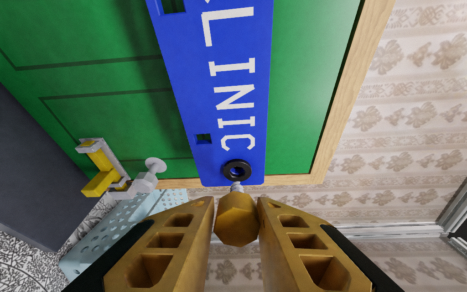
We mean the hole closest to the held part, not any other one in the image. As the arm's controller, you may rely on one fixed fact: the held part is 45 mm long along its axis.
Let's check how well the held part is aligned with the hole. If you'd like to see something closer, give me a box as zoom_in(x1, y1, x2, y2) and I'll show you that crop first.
zoom_in(200, 150, 300, 250)
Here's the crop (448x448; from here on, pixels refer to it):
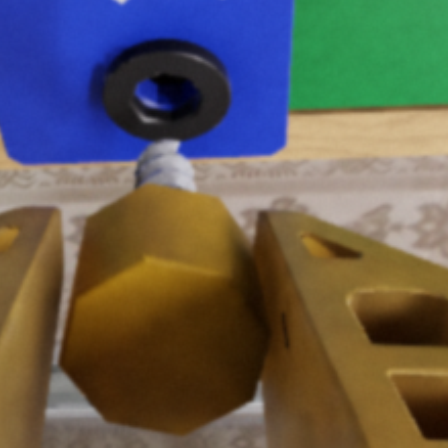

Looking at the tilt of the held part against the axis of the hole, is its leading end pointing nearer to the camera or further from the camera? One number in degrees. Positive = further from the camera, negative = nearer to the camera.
+22

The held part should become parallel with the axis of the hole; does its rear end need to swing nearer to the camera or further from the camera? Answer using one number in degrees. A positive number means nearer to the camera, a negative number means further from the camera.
-22

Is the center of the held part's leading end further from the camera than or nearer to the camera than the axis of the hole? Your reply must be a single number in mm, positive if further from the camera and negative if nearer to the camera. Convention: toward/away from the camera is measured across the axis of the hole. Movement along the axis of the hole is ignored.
+5.9

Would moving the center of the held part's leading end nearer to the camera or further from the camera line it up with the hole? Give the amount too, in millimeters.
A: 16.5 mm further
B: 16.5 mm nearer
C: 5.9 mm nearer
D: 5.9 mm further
C

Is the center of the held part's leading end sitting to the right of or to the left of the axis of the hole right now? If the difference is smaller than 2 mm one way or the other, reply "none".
none
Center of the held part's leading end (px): (164, 161)
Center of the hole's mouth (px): (166, 100)
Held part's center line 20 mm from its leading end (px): (164, 227)
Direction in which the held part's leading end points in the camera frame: [0.02, -0.25, 0.97]
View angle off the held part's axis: 29°
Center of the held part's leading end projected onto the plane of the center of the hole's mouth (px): (164, 122)
